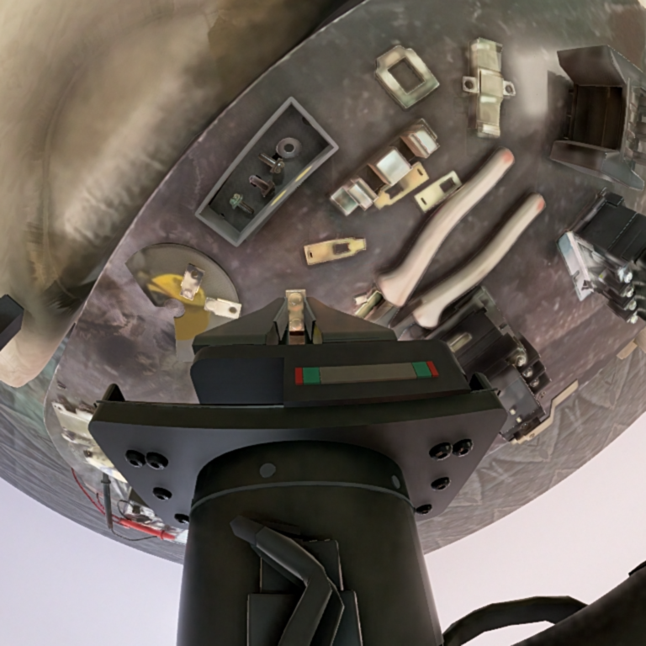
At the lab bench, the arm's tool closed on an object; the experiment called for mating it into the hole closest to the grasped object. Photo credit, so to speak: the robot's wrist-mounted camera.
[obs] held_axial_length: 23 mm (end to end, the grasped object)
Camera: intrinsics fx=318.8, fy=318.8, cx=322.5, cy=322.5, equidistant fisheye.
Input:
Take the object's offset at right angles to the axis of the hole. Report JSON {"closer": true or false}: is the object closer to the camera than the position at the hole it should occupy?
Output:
{"closer": true}
